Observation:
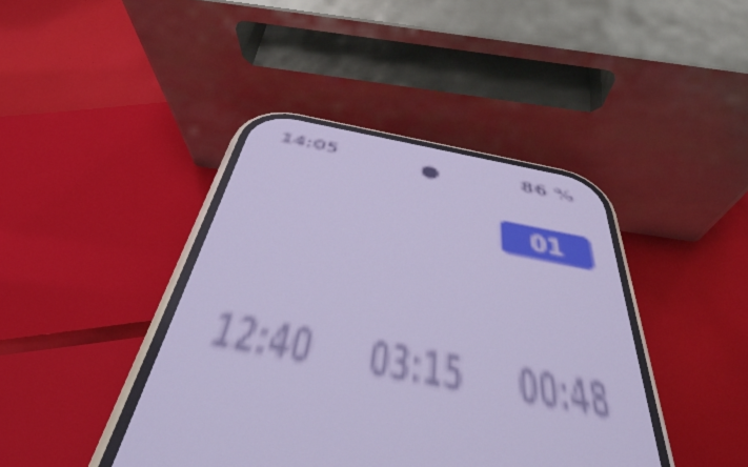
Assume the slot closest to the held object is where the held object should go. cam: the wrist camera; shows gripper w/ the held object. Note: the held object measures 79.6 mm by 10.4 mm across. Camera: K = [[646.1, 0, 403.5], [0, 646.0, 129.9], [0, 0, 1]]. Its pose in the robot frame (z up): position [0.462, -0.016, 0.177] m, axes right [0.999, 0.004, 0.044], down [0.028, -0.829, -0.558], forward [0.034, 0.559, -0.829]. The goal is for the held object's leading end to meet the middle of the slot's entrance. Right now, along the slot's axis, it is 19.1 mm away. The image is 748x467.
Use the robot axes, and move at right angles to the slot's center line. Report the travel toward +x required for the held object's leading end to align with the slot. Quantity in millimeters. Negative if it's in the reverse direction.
-4.1
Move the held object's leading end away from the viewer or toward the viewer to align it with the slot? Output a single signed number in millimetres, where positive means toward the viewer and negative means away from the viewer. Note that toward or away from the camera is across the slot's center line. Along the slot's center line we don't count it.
+6.0
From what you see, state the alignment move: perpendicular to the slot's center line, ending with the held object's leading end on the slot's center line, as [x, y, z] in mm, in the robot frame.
[-4.1, 0.6, 6.1]
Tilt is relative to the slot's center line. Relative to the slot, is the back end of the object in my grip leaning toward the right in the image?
Yes
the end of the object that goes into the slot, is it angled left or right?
left
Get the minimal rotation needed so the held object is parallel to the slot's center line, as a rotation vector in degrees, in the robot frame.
[16, -2, -3]
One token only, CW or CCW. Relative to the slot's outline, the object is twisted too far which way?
CW
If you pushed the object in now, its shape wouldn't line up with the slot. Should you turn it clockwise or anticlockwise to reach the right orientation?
Turn it anticlockwise.
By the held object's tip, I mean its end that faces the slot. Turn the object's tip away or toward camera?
toward
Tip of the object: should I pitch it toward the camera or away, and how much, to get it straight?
Toward, 16°
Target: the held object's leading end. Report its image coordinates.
(426, 155)
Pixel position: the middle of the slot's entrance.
(421, 67)
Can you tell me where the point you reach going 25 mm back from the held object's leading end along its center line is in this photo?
(420, 243)
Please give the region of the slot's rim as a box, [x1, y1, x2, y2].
[233, 19, 619, 113]
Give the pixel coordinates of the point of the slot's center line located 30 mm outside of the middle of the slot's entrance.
(402, 181)
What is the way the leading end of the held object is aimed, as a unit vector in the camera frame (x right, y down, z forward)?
[0.08, -0.64, 0.77]
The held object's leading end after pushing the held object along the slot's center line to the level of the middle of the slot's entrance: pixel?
(437, 86)
